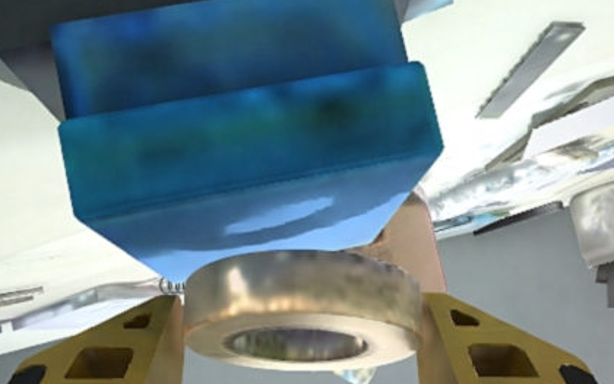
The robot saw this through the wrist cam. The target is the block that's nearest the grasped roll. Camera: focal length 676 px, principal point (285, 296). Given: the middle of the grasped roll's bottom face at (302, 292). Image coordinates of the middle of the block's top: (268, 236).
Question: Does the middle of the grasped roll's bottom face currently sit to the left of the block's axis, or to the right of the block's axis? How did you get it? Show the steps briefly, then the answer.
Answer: Leading end at (302, 292), block at (268, 236)
Gap along the axis ≈ 16.4 mm
Pushed straight on, it lands at (287, 224)
Its miss has a component of 21.4 px right
Scale that way ≈ 4.15 px/mm
Offset = 21.4 / 4.15 = 5.2 mm
Final answer: Right
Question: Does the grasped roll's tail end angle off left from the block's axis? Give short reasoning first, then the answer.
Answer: Leading end at (302, 292)
10 mm back along its center line: (301, 333)
If it were straight, that would be at (311, 334)
The difference has a component of 9.7 px left
At about 4.37 px/mm, that's 9.7 / 4.37 = 2.2 mm
Its tail end leans asin(2.2 / 10) = 13° that way, so its leading end points right
Final answer: Yes
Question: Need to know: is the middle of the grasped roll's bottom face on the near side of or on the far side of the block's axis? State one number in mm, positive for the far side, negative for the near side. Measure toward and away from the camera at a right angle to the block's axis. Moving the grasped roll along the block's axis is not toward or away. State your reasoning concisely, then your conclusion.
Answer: Leading end at (302, 292), block at (268, 236)
Gap along the axis ≈ 16.4 mm
Pushed straight on, it lands at (287, 224)
Its miss has a component of 7.8 px to the near side
Scale that way ≈ 0.8 px/mm
Offset = 7.8 / 0.8 = 9.8 mm
Final answer: -9.8
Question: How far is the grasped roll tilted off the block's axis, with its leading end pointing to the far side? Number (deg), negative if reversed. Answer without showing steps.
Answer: +13
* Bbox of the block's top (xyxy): [75, 146, 452, 287]
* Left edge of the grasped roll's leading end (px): (187, 292)
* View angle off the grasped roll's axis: 71 degrees
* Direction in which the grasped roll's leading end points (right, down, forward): [0.03, -0.95, 0.31]
